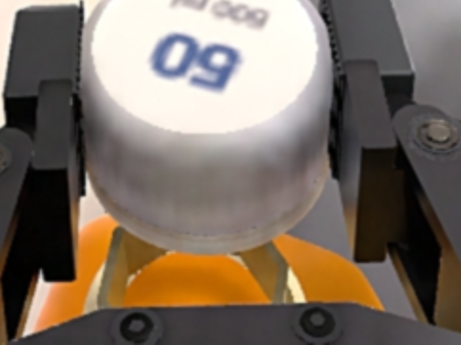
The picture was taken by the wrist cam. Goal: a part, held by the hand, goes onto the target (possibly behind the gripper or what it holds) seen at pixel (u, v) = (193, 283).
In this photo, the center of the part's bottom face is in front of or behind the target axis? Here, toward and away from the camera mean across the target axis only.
Behind
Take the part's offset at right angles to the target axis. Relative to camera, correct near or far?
Near
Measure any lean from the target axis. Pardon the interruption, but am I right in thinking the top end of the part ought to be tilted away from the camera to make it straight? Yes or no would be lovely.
No
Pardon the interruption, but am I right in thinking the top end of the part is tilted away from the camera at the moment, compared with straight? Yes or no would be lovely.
Yes
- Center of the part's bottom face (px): (206, 148)
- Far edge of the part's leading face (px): (202, 54)
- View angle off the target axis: 19°
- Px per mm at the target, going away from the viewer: 7.4
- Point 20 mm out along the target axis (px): (190, 227)
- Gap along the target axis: 16.0 mm
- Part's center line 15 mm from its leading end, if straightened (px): (205, 96)
